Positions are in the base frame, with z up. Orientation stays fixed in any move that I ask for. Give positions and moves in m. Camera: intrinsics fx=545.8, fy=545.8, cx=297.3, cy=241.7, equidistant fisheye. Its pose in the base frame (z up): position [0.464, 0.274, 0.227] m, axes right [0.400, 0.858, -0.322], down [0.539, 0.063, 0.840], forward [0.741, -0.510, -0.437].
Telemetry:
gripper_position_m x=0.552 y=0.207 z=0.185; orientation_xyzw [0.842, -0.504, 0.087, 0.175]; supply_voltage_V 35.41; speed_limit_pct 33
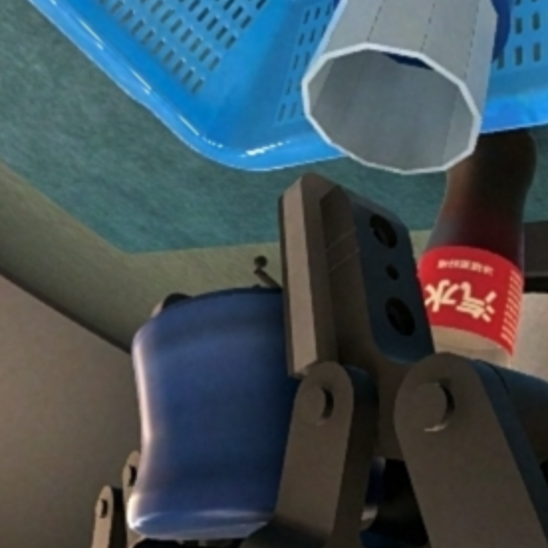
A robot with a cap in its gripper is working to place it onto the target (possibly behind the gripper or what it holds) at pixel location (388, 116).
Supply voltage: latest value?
35.41 V

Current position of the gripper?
x=0.552 y=0.207 z=0.185
